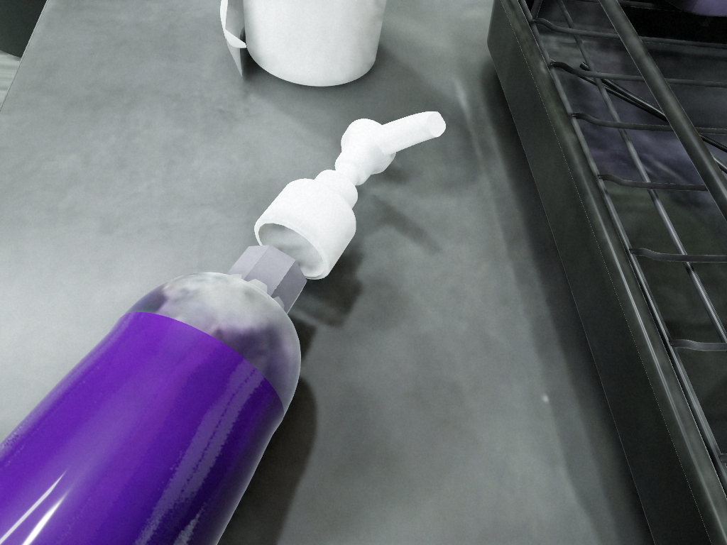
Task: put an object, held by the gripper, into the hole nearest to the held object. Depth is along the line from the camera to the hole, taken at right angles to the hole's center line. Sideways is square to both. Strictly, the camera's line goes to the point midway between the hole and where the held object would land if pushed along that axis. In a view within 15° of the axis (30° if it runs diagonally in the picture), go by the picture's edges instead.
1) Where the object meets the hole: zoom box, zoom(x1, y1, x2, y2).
zoom(90, 90, 440, 440)
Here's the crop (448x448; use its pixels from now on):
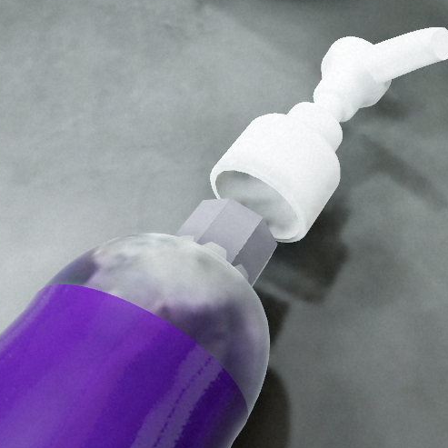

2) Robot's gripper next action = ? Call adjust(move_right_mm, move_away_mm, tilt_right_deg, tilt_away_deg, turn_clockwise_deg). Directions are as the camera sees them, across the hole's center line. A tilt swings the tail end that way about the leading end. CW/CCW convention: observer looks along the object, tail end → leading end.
adjust(0.3, -5.8, -1, 11, 0)

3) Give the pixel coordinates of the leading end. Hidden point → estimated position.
(236,231)

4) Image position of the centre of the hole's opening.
(257,206)

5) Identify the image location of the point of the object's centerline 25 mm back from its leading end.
(181,309)

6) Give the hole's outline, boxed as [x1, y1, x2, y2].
[215, 170, 299, 238]

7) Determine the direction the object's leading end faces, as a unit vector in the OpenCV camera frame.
[0.35, -0.67, 0.66]

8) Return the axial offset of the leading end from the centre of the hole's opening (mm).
6.0 mm

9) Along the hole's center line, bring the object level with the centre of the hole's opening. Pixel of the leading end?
(249,213)

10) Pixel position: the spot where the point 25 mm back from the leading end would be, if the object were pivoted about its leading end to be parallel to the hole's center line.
(174,315)
